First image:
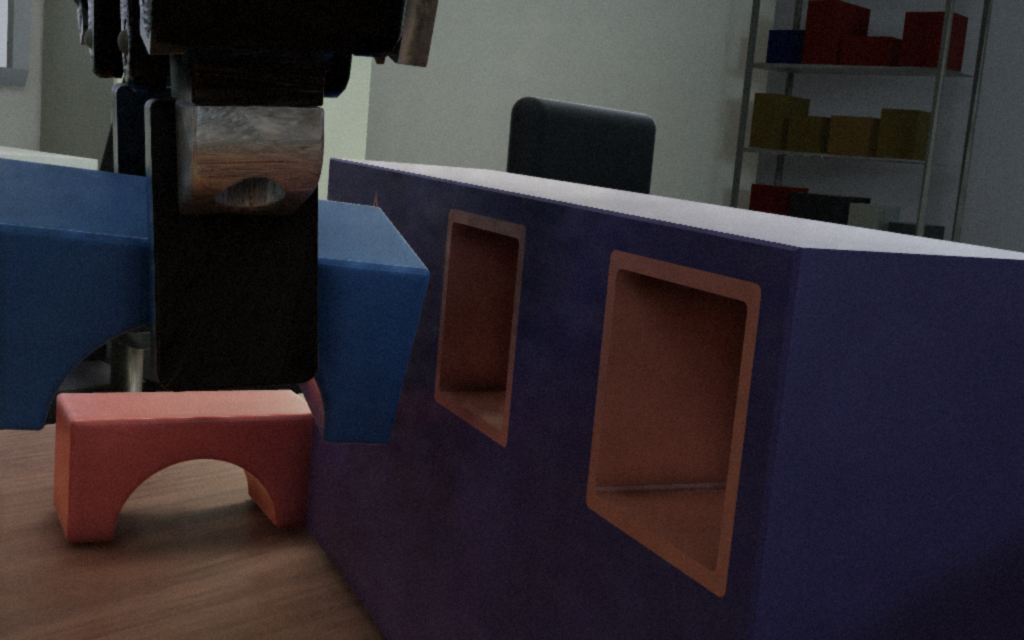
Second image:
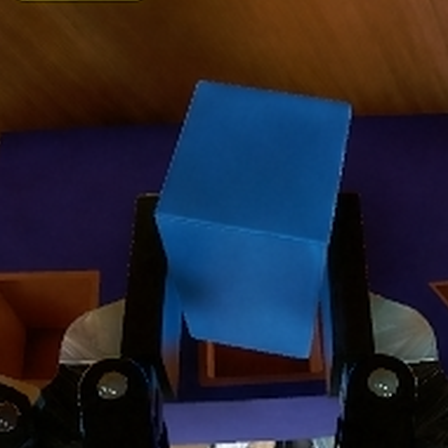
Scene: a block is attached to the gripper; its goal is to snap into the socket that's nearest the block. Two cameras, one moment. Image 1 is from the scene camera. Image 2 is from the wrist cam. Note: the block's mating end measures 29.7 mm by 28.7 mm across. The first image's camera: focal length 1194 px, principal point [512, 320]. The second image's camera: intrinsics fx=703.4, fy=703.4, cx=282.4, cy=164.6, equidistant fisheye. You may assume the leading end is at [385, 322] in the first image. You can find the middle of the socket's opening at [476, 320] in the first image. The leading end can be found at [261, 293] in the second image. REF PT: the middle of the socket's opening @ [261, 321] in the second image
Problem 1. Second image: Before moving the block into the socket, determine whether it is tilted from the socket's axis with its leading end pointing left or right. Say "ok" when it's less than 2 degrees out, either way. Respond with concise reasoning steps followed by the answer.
Leading end at [261, 293]
50 mm back along its center line: [257, 187]
If it were straight, that would be at [260, 171]
The difference has a component of 3.3 px left
At about 5.47 px/mm, that's 3.3 / 5.47 = 0.6 mm
Its back end leans asin(0.6 / 50) = 1° that way, so its leading end points right
Answer: ok
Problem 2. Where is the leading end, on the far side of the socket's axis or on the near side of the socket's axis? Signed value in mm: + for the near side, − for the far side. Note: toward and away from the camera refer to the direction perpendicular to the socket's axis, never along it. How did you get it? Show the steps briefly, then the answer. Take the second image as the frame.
The second image: leading end at [261, 293], socket at [261, 321]
The first image: leading end at [385, 322], socket at [476, 320]
Let g be the gap along the axis, d the offset away from the second image's camera, and s the offset to the right in the second image
s ≈ -0.1 mm
In the second image it looks 6.9 mm out along the axis: 0.41 g + 0.91 d = 6.9
In the first image it looks 14.4 mm out along the axis: 0.93 g + 0.08 d + 0.36 s = 14.4
Solving: g = 15.5 mm, d = 0.6 mm
Answer: -0.6
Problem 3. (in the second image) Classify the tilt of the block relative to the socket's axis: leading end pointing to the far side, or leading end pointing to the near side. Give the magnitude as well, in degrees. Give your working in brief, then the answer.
Leading end at [261, 293]
50 mm back along its center line: [257, 187]
If it were straight, that would be at [260, 171]
The difference has a component of 15.4 px to the near side
At about 4.43 px/mm, that's 15.4 / 4.43 = 3.5 mm
Its back end leans asin(3.5 / 50) = 4° that way, so its leading end points to the far side
Answer: far side, 4 degrees
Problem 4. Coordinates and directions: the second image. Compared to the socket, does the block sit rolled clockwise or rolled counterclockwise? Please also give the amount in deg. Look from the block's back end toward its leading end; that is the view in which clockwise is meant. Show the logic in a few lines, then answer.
Across its leading end, its midline runs from [204, 282] to [319, 304]
Matched to the socket, that would run from [202, 296] to [319, 290]
So it's rolled about 15° clockwise
Answer: clockwise, 15 degrees
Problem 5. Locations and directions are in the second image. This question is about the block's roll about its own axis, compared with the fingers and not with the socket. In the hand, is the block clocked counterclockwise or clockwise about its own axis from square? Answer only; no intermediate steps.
clockwise
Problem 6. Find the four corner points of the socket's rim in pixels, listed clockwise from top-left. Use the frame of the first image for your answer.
[452, 220], [519, 239], [502, 432], [438, 390]
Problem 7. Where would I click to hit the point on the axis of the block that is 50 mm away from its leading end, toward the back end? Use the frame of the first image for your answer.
[51, 292]
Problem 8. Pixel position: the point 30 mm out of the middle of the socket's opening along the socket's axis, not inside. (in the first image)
[295, 316]
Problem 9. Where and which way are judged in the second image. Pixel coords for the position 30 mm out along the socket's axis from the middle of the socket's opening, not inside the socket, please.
[261, 267]
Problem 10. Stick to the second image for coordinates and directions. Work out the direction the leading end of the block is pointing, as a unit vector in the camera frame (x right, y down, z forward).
[-0.01, 0.55, 0.84]
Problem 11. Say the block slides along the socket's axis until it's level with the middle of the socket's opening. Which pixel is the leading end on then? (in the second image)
[261, 319]
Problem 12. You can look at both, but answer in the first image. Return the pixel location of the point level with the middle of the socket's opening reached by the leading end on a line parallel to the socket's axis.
[475, 324]
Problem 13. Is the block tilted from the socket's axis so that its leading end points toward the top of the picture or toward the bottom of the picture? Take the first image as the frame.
down
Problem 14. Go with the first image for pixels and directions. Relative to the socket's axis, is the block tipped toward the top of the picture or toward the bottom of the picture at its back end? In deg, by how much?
up, 4 degrees
